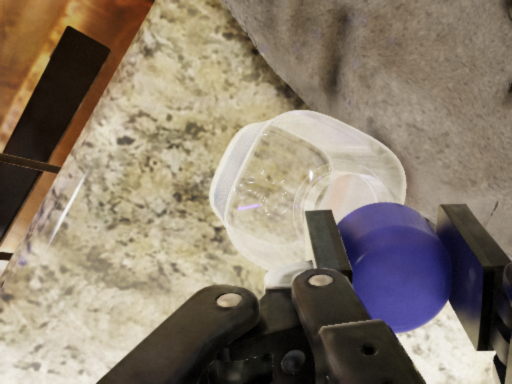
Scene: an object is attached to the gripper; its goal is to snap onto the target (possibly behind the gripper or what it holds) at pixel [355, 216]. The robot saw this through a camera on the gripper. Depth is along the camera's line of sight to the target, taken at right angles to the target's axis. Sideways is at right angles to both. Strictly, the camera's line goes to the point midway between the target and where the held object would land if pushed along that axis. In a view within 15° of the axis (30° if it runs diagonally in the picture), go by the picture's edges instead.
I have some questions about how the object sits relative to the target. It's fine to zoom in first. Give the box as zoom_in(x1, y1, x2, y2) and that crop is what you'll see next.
zoom_in(240, 110, 510, 380)
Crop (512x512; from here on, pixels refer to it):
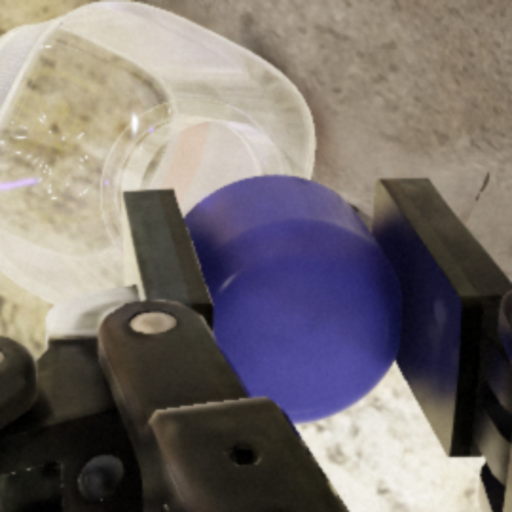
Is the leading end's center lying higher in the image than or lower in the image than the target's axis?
lower
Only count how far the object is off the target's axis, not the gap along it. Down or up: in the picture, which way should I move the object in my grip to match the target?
up
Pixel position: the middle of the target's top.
(218, 202)
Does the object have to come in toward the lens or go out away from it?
in
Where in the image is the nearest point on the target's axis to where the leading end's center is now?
(238, 209)
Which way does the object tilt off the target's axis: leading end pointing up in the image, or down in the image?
up
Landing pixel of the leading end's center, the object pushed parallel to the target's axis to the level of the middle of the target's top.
(246, 261)
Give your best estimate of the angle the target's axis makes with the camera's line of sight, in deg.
18
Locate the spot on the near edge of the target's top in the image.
(145, 168)
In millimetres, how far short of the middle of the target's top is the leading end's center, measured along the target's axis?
10 mm
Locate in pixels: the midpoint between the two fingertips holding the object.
(270, 244)
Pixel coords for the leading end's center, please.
(266, 272)
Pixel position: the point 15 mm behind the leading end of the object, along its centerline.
(289, 320)
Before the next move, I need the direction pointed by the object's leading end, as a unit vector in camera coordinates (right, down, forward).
[-0.01, -0.34, 0.94]
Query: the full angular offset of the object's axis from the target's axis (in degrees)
17
